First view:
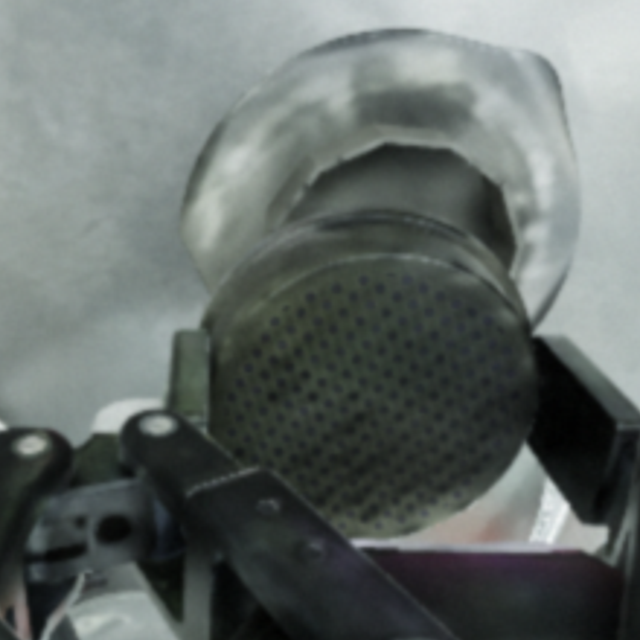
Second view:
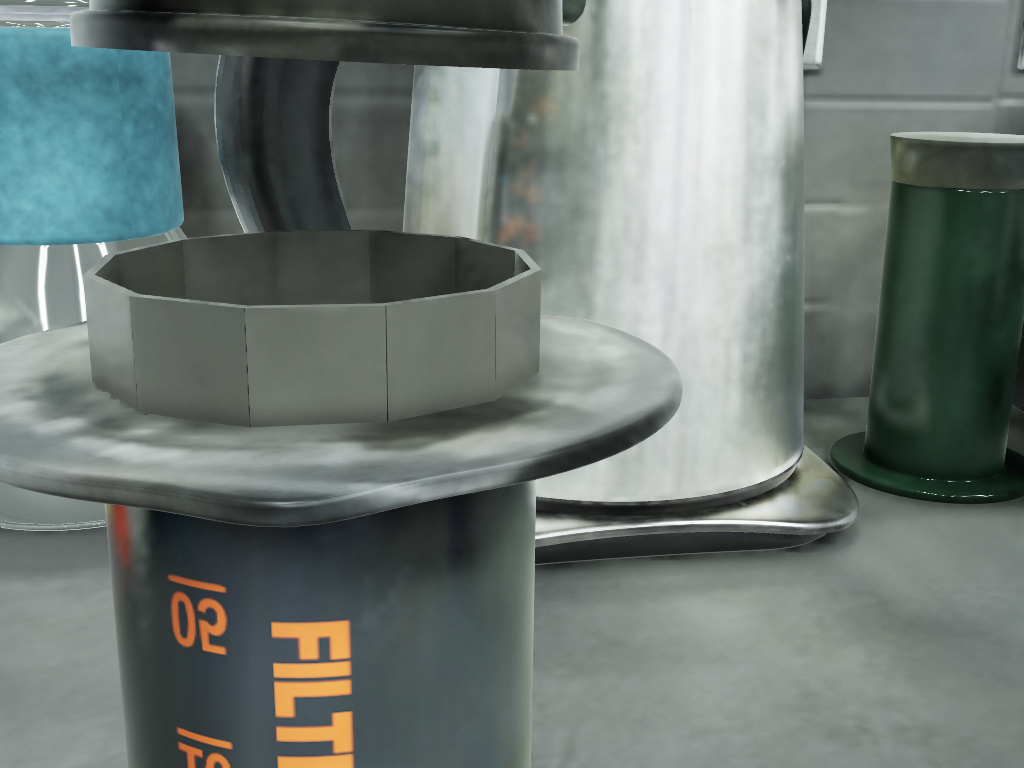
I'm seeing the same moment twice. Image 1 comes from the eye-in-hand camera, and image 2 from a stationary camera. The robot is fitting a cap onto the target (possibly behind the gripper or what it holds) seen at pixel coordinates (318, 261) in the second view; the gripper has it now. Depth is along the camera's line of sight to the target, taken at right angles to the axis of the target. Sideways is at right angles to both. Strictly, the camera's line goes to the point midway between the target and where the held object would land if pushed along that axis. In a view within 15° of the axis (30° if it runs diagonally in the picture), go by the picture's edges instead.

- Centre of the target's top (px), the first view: (392, 269)
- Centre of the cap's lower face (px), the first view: (357, 371)
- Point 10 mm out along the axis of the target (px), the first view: (402, 284)
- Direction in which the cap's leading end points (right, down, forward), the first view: [-0.01, -0.50, 0.87]
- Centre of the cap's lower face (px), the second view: (332, 61)
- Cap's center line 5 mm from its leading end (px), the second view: (332, 26)
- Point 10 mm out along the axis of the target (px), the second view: (316, 191)
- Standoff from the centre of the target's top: 27.3 mm
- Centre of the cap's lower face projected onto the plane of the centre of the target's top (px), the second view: (337, 241)
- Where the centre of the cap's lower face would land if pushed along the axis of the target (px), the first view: (335, 320)
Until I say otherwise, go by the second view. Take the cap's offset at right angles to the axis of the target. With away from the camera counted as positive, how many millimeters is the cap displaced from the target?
18.3 mm
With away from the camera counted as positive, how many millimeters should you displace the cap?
-18.3 mm
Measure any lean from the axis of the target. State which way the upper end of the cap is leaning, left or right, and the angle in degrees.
Right, 1.5 degrees
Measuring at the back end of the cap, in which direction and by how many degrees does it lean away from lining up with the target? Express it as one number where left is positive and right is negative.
-1.5°
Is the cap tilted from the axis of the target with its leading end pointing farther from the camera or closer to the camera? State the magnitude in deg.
0.5° closer
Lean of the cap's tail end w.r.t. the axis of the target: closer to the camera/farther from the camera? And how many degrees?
0.5° farther
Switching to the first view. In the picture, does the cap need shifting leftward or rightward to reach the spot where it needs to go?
It needs shifting rightward.
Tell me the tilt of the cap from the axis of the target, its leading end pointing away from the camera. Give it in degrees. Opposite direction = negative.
1.2
